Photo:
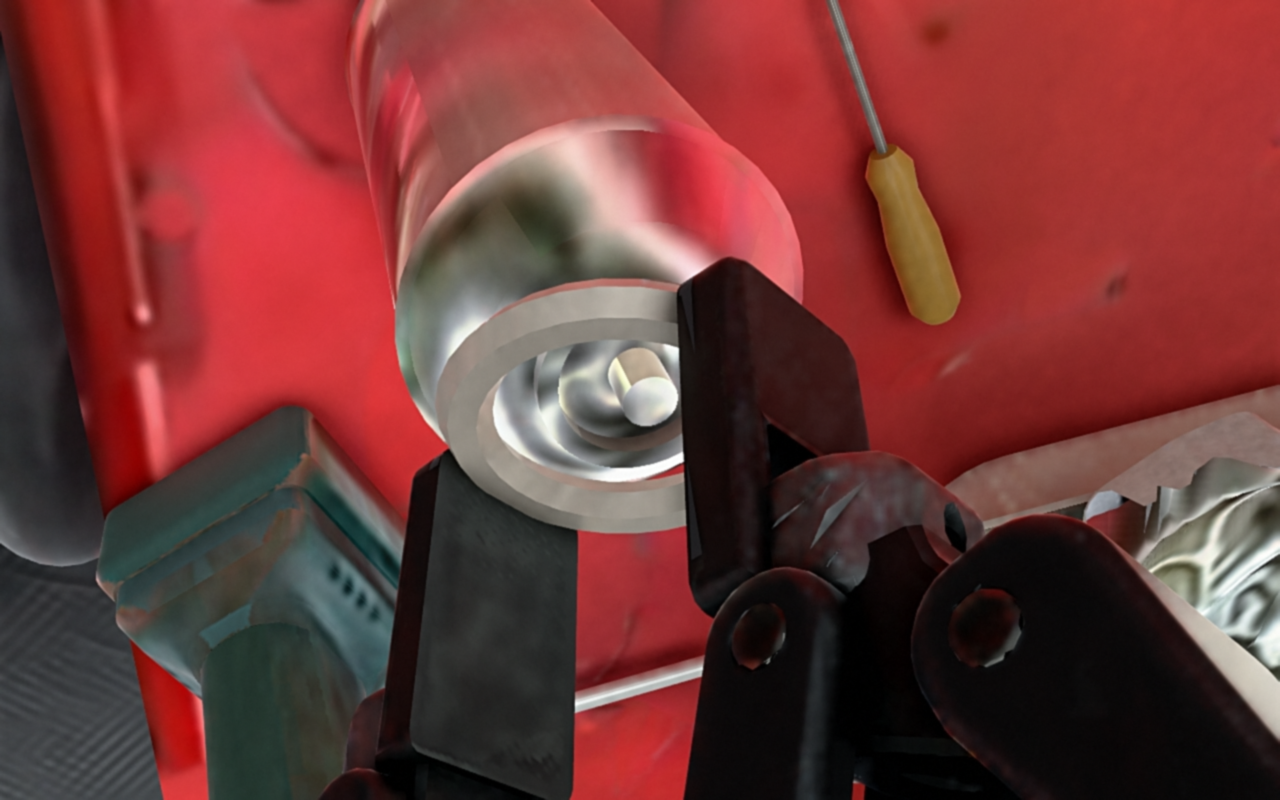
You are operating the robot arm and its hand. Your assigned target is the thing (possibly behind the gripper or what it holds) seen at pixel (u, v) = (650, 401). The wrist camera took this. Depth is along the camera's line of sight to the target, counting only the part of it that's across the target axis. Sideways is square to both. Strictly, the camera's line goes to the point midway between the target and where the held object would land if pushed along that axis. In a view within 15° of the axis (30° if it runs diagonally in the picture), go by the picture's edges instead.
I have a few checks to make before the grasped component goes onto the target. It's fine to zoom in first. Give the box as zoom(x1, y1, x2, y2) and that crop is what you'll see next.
zoom(140, 0, 880, 740)
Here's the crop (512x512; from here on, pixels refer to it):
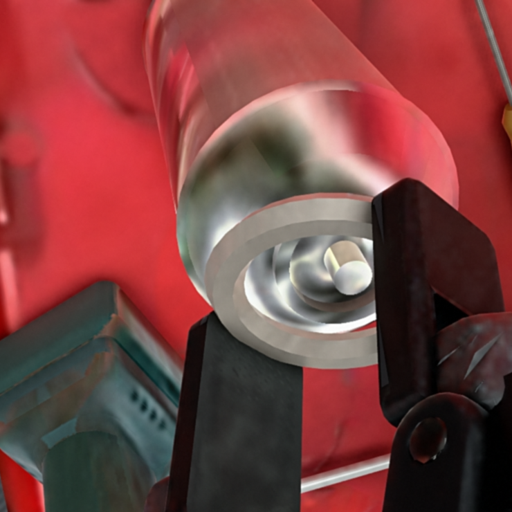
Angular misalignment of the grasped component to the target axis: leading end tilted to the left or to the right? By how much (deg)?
Right, 20°
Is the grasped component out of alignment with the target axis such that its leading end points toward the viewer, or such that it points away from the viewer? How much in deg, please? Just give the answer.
Toward, 12°
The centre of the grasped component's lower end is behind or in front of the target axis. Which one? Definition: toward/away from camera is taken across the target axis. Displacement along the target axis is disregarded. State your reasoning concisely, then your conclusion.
Leading end at [332, 276], target at [353, 278]
Gap along the axis ≈ 24.8 mm
Pushed straight on, it lands at [300, 209]
Its miss has a component of 85.1 px toward the viewer
Scale that way ≈ 4.32 px/mm
Offset = 85.1 / 4.32 = 19.7 mm
Answer: In front
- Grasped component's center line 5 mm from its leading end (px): [332, 299]
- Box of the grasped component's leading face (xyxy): [210, 188, 453, 346]
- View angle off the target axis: 35°
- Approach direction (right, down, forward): [-0.26, -0.51, 0.82]
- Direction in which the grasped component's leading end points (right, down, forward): [0.00, -0.76, 0.64]
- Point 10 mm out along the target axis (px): [367, 304]
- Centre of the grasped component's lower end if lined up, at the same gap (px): [390, 349]
